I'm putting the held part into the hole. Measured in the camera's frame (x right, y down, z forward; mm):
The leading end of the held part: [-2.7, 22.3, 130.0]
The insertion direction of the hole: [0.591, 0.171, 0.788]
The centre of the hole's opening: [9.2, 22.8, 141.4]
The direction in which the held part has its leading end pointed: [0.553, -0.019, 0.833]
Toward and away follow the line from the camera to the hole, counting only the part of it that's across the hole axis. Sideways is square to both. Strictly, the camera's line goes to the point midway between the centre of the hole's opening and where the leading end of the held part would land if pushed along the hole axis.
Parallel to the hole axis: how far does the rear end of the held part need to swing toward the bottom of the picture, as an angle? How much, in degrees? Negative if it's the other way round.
-11
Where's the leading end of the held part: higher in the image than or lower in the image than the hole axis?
Lower
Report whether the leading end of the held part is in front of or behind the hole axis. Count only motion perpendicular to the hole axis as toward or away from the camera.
Behind
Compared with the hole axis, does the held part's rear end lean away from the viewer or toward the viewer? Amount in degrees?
Toward, 3 degrees
